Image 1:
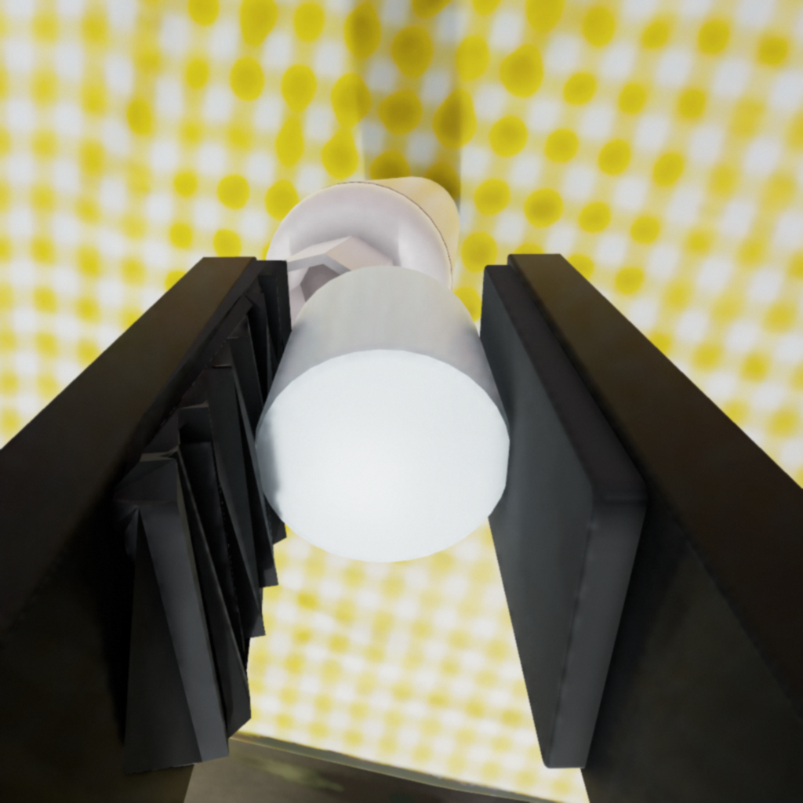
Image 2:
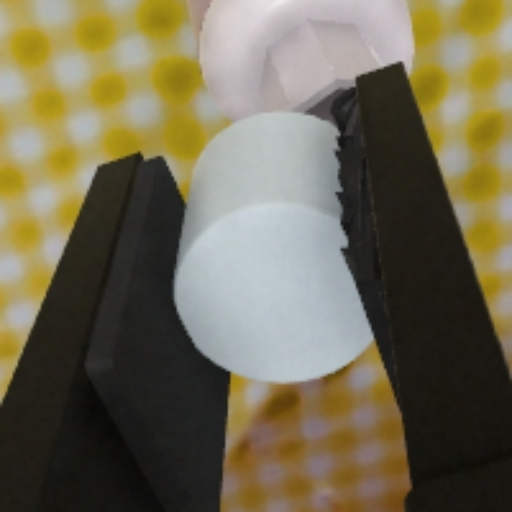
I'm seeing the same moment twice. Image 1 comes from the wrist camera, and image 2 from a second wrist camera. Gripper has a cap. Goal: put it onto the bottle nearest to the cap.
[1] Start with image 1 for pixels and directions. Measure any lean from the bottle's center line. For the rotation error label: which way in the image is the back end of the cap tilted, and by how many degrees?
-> Right, 8°
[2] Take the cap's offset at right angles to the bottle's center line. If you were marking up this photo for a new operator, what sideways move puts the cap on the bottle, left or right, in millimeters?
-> Left, 12 mm
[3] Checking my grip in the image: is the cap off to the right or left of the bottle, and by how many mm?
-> Right, 12 mm
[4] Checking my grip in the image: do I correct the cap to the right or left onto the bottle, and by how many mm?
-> Left, 12 mm
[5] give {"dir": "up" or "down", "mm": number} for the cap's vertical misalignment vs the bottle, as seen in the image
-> {"dir": "down", "mm": 2}
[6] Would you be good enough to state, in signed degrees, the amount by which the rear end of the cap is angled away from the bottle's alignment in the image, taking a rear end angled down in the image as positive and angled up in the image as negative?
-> +7°
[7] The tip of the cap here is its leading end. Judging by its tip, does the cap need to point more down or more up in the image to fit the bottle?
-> down
